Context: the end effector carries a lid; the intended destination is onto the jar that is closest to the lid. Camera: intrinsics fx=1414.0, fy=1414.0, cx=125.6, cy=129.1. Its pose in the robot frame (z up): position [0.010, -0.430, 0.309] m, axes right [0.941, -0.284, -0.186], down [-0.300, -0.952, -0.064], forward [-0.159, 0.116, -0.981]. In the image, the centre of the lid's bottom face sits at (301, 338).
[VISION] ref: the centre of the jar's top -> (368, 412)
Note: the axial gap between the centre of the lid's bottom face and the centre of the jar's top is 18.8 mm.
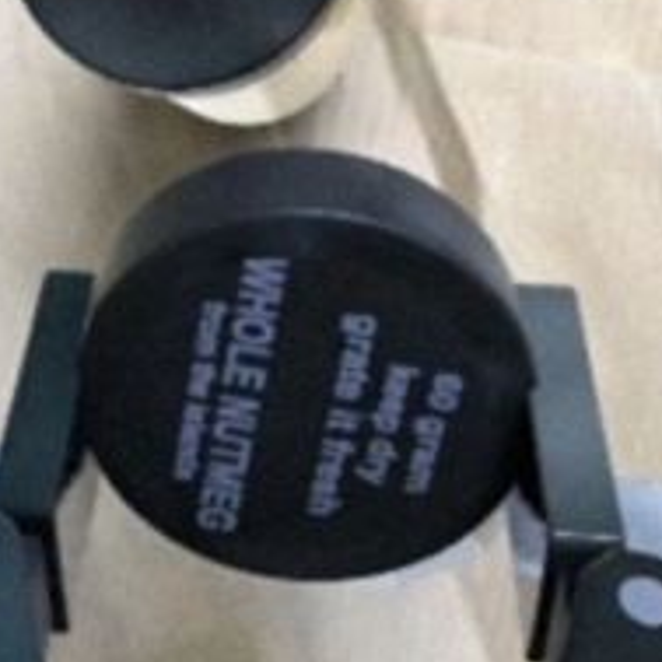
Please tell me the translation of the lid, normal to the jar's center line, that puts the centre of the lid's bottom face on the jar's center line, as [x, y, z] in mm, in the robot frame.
[3.8, -12.4, 0.0]
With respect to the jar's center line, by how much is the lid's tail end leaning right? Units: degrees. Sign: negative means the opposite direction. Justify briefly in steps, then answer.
Leading end at (301, 338)
10 mm back along its center line: (301, 391)
If it were straight, that would be at (296, 346)
The difference has a component of 4.4 px right
At about 9.14 px/mm, that's 4.4 / 9.14 = 0.5 mm
Its tail end leans asin(0.5 / 10) = 3° that way, so its leading end points left
So: 3
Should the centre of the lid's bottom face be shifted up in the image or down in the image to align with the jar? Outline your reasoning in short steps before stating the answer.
Leading end at (301, 338), jar at (368, 412)
Gap along the axis ≈ 18.8 mm
Pushed straight on, it lands at (311, 326)
Its miss has a component of 84.3 px up in the image
Scale that way ≈ 7.82 px/mm
Offset = 84.3 / 7.82 = 10.8 mm
So: down
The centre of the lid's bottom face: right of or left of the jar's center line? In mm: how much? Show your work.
Leading end at (301, 338), jar at (368, 412)
Gap along the axis ≈ 18.8 mm
Pushed straight on, it lands at (311, 326)
Its miss has a component of 56.7 px left
Scale that way ≈ 7.84 px/mm
Offset = 56.7 / 7.84 = 7.2 mm
So: 7.2 mm left
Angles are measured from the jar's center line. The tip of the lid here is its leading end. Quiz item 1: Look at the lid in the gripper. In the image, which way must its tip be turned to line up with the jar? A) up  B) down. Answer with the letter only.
B
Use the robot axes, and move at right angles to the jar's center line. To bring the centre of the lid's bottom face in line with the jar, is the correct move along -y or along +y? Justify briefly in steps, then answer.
Move right ≈ 7.2 mm, along [0.96, -0.29, 0.00]
Move down in the image ≈ 10.8 mm, along [-0.29, -0.96, 0.00]
y: 7.2 × -0.29 + 10.8 × -0.96 = -12.5 mm
So: -y
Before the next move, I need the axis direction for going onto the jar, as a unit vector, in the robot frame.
[0.00, 0.00, -1.00]
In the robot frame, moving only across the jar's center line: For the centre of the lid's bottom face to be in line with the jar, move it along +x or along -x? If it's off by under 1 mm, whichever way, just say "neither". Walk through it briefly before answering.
Move right ≈ 7.2 mm, along [0.96, -0.29, 0.00]
Move down in the image ≈ 10.8 mm, along [-0.29, -0.96, 0.00]
x: 7.2 × 0.96 + 10.8 × -0.29 = 3.8 mm
So: +x
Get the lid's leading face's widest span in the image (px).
434
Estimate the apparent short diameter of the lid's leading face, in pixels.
357
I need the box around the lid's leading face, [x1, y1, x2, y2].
[89, 147, 523, 506]
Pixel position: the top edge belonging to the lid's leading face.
(299, 146)
